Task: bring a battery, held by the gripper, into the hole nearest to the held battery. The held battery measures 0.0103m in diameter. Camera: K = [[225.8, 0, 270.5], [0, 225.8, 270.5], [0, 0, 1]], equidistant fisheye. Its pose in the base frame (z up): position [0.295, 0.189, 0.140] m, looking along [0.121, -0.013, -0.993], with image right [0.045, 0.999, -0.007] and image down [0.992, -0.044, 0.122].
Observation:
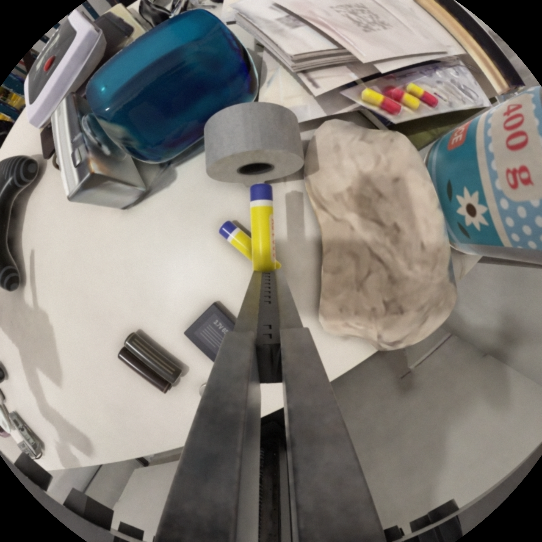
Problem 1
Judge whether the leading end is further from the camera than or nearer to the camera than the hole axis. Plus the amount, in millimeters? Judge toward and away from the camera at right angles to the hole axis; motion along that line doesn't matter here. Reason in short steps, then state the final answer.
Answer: Leading end at (261, 183), hole at (255, 169)
Gap along the axis ≈ 9.0 mm
Pushed straight in, it lands at (259, 165)
Its miss has a component of 3.7 px nearer to the camera
Scale that way ≈ 0.69 px/mm
Offset = 3.7 / 0.69 = 5.4 mm
Final answer: Nearer, 5.4 mm
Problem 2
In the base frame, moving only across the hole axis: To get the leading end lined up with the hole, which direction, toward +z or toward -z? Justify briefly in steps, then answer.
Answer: Move to the right ≈ -1.8 mm, along [-0.06, 1.00, -0.03]
Move further from the camera ≈ 5.3 mm, along [0.00, -0.03, -1.00]
z: -1.8 × -0.03 + 5.3 × -1.0 = -5.2 mm
Final answer: -z
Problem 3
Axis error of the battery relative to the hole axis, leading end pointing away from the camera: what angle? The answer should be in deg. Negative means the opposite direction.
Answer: 0
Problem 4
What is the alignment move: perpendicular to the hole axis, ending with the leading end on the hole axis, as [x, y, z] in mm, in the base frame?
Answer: [0.1, -2.0, -5.3]
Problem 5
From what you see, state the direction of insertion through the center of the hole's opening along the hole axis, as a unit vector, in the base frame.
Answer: [-1.00, -0.06, 0.00]
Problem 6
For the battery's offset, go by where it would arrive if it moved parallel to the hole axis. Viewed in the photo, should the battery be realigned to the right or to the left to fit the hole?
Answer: Left
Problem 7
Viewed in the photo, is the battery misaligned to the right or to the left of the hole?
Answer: Right
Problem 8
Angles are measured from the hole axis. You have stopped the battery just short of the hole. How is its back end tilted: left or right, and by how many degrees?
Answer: Left, 4°
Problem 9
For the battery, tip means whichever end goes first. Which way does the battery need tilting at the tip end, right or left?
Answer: Left
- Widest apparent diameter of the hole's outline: 33 px
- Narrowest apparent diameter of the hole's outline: 11 px
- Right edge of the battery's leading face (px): (271, 182)
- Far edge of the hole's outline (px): (256, 174)
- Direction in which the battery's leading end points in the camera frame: [-0.04, -0.99, -0.11]
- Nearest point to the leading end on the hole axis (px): (257, 186)
